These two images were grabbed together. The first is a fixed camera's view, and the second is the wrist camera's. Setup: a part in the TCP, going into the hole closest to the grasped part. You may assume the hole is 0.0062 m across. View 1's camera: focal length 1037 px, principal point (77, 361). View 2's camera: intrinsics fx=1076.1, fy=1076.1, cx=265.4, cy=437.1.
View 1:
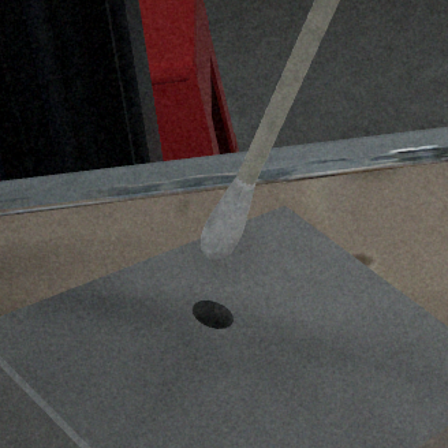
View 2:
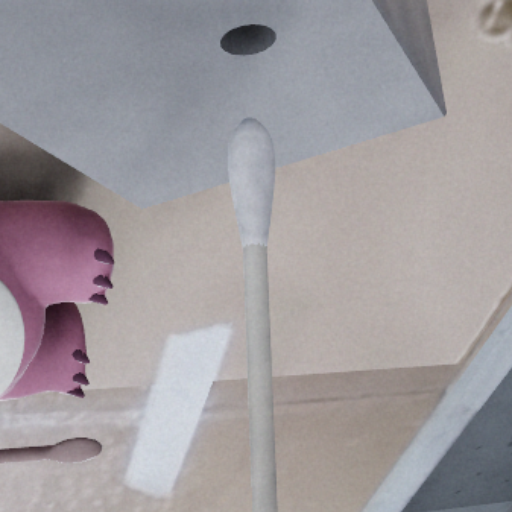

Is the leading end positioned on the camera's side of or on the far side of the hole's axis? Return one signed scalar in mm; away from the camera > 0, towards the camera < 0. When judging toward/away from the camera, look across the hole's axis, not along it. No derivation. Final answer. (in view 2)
-4.9

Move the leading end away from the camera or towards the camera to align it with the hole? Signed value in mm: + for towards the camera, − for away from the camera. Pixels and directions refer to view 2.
-4.9

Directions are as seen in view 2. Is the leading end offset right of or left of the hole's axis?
Left

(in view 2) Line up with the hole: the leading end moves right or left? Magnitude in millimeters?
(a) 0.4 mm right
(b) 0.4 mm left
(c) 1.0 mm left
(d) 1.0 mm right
d

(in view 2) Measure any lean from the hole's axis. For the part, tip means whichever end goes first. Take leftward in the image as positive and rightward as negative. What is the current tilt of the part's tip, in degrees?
-5°

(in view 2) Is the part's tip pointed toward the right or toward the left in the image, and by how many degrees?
Toward the right, 5°
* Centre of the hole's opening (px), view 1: (212, 314)
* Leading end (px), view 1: (210, 258)
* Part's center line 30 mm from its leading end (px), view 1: (296, 68)
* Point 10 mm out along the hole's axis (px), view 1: (234, 260)
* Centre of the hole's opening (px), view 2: (248, 40)
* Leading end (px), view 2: (249, 119)
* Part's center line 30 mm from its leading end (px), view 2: (261, 403)
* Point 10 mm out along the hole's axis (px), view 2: (260, 125)
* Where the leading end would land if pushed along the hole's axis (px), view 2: (235, 17)
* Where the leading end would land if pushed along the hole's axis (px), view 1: (186, 322)

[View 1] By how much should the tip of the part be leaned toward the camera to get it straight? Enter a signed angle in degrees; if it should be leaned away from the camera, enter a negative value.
5°

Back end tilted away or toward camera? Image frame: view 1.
toward

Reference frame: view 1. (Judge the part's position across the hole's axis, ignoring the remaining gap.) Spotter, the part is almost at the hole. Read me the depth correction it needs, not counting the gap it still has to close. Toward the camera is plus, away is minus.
-3.9 mm

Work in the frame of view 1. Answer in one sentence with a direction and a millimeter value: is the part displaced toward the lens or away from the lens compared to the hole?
It is displaced 3.9 mm toward the lens.
